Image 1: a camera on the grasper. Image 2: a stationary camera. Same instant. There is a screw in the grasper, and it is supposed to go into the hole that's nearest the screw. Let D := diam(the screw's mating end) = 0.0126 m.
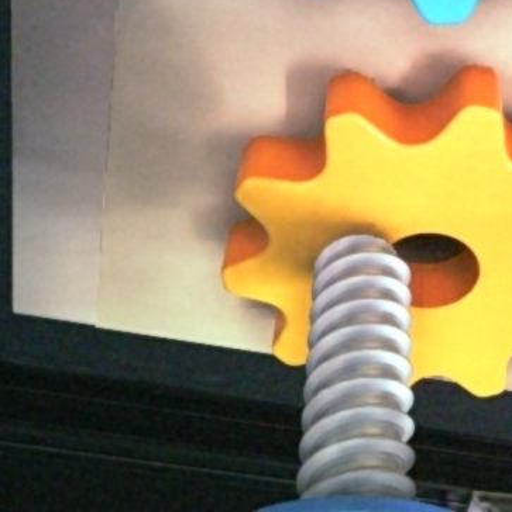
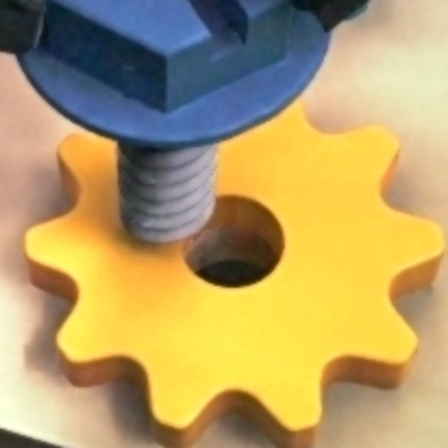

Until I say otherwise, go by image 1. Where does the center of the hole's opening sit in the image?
(428, 272)
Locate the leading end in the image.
(357, 265)
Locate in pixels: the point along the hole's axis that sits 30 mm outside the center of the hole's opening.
(432, 459)
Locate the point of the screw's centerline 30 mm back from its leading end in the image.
(351, 457)
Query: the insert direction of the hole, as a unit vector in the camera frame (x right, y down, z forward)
[-0.03, -0.65, 0.76]
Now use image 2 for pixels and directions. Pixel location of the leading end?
(162, 211)
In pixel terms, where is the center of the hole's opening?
(231, 240)
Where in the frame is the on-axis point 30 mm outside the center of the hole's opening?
(238, 125)
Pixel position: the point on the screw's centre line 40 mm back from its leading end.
(162, 45)
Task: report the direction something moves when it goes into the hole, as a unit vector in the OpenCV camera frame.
[0.13, 0.48, 0.87]
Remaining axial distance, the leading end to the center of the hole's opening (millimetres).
1.8 mm
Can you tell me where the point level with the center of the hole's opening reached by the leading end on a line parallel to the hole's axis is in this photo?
(162, 217)
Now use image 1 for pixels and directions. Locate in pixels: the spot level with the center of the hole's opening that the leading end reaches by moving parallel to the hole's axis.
(357, 256)
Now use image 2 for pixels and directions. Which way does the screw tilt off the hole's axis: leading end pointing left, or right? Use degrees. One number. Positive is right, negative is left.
-1
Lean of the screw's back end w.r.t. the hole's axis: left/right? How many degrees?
Right, 1°
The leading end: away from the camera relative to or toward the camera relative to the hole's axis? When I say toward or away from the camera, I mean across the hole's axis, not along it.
Away
